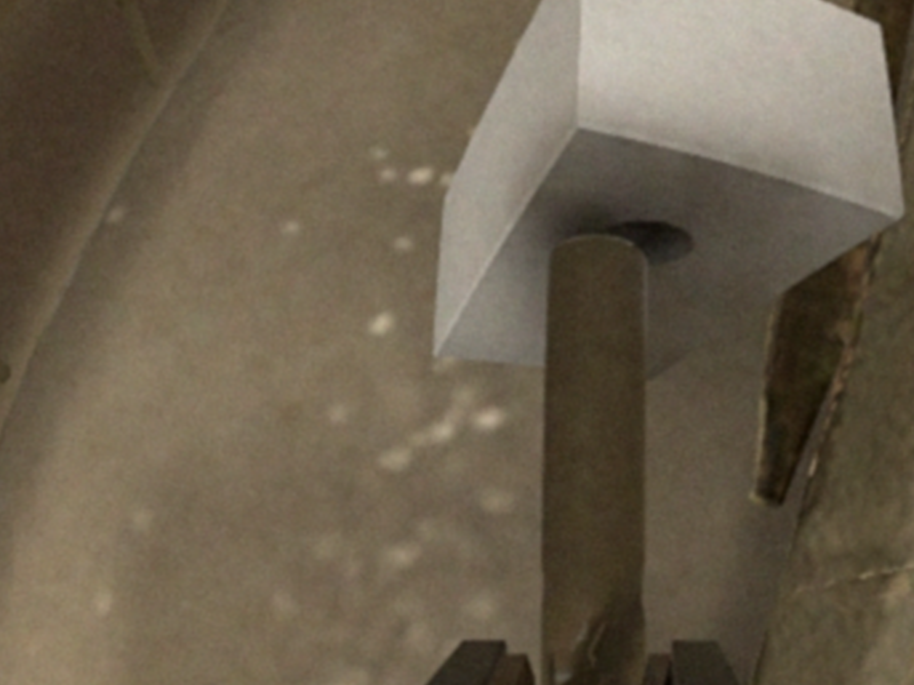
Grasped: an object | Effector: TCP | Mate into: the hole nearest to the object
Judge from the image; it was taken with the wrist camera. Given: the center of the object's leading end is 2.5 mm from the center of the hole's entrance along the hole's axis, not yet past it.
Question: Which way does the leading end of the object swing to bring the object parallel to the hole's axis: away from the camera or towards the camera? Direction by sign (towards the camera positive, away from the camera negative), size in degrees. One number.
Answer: 1
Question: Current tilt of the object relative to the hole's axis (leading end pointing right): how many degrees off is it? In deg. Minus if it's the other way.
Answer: 0
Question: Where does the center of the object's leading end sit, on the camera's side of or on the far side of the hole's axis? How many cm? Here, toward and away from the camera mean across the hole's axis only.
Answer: Camera's side, 0.21 cm
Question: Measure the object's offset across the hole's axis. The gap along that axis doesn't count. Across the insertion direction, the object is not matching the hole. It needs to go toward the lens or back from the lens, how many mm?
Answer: Back from the lens, 2.1 mm.
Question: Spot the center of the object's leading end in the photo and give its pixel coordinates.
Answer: (596, 254)
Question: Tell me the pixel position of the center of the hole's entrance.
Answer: (643, 244)
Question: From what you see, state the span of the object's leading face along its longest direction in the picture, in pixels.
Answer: 98 px
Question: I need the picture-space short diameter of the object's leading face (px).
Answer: 45 px
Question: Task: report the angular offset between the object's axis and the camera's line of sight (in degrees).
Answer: 61°
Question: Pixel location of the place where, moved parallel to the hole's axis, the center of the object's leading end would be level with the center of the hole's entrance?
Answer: (597, 235)
